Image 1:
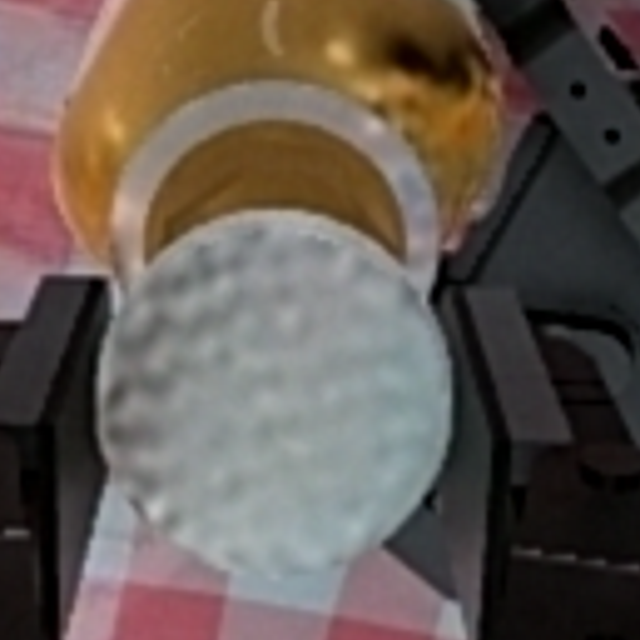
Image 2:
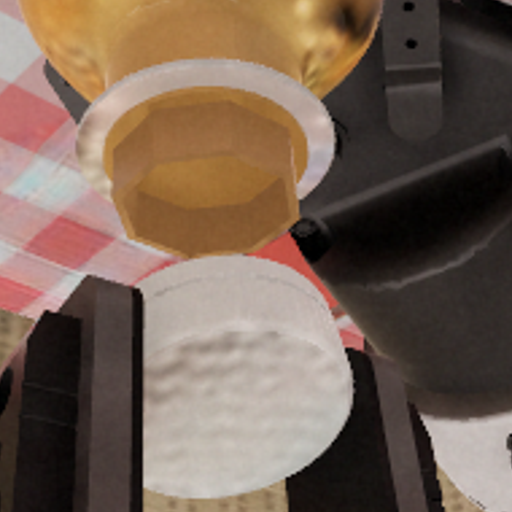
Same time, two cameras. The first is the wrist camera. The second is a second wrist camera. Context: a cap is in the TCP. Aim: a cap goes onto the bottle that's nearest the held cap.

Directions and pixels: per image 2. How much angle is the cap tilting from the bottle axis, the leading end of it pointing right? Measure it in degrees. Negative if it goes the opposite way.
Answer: -9
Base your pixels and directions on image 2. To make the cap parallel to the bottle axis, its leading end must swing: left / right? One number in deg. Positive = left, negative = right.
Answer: -9
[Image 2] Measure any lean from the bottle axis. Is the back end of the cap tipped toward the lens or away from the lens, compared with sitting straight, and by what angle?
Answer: Toward the lens, 16°
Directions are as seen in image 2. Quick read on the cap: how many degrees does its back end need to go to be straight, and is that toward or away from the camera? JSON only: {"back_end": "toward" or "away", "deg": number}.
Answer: {"back_end": "away", "deg": 16}
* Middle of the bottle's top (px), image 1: (273, 279)
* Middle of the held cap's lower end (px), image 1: (274, 378)
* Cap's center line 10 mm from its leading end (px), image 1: (273, 395)
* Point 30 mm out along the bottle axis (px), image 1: (271, 401)
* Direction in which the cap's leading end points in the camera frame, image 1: [0.03, -0.06, 1.00]
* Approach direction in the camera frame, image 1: [0.02, -0.37, 0.93]
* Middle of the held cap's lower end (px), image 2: (211, 349)
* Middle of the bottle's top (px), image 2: (207, 209)
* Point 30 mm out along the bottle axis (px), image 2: (212, 382)
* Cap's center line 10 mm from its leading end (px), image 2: (224, 401)
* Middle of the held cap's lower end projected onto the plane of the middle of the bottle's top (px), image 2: (207, 210)
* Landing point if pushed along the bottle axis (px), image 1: (275, 281)
